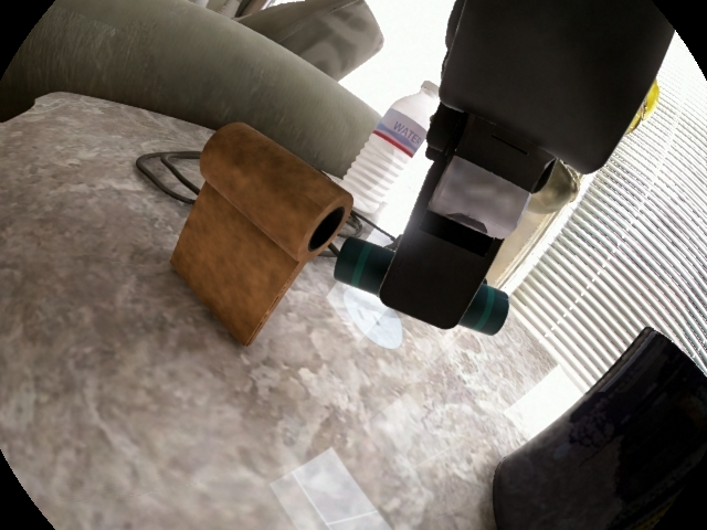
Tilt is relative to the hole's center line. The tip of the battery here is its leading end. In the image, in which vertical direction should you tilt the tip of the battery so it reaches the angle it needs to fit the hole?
Up
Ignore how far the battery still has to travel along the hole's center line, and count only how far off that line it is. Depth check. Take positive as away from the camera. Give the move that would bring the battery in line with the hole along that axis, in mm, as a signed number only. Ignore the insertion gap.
-2
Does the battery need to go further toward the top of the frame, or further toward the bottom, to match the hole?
Further toward the top
